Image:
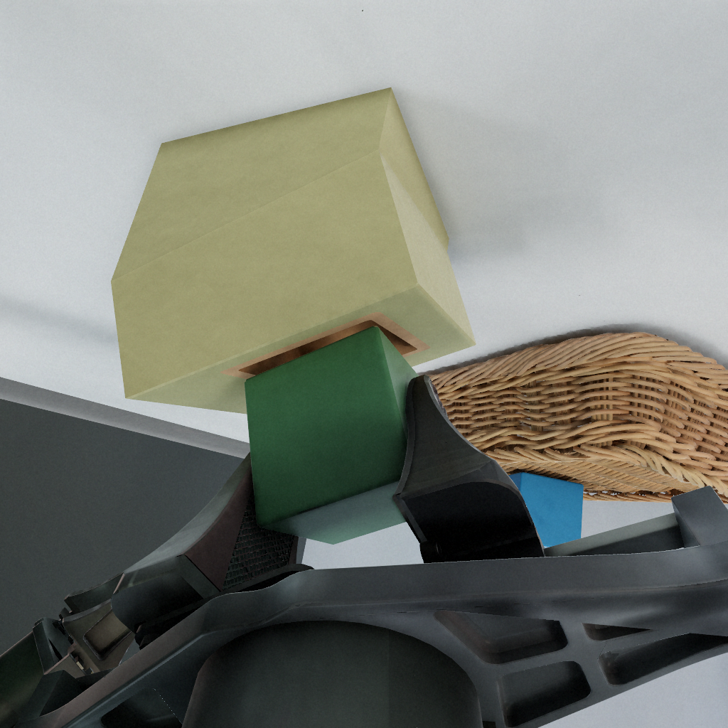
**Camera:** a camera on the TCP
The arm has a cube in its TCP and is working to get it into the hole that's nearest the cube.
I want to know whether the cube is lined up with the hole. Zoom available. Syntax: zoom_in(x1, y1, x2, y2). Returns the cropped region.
zoom_in(110, 230, 460, 580)
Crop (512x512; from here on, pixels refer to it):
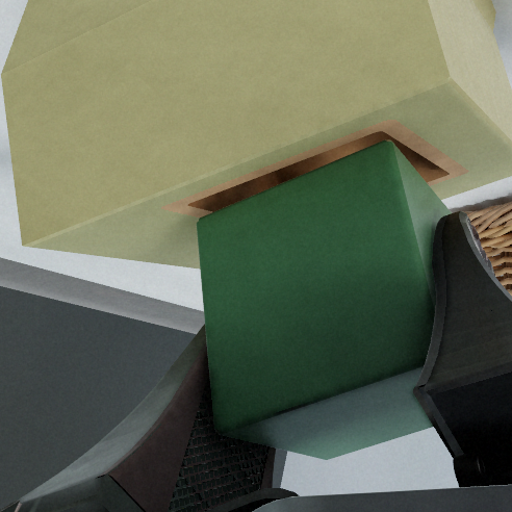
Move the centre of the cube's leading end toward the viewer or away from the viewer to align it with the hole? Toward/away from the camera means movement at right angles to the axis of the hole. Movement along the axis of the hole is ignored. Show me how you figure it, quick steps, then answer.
Leading end at x=336, y=219, hole at x=328, y=188
Gap along the axis ≈ 8.8 mm
Pushed straight in, it lands at x=328, y=185
Its miss has a component of 2.6 px toward the viewer
Scale that way ≈ 1.15 px/mm
Offset = 2.6 / 1.15 = 2.3 mm
Final answer: Away
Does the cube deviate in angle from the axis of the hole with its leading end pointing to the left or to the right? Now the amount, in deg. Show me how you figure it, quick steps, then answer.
Leading end at x=336, y=219
30 mm back along its center line: x=360, y=332
If it were straight, that would be at x=364, y=338
The difference has a component of 2.9 px to the left
At about 4.31 px/mm, that's 2.9 / 4.31 = 0.7 mm
Its back end leans asin(0.7 / 30) = 1° that way, so its leading end points to the right
Final answer: Right, 1°
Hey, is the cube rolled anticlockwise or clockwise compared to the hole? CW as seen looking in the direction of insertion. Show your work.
Across its leading end, its midline runs from x=249, y=253 to x=428, y=181
Matched to the hole, that would run from x=252, y=255 to x=426, y=179
So it's rolled about 3° clockwise
Final answer: Clockwise
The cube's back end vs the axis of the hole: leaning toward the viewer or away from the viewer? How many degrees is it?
Toward, 14°
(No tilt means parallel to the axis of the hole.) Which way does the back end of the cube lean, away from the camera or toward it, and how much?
Toward the camera, 14 degrees.
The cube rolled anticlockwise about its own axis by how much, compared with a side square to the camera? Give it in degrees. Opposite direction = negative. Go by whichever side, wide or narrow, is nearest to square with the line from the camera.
20
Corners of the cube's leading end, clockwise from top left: x=193, y=217, x=390, y=134, x=459, y=220, x=295, y=282
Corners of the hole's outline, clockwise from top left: x=185, y=205, x=382, y=129, x=450, y=174, x=289, y=231
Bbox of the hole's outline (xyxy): [185, 129, 450, 231]
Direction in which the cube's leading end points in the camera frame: [-0.20, -0.84, 0.49]
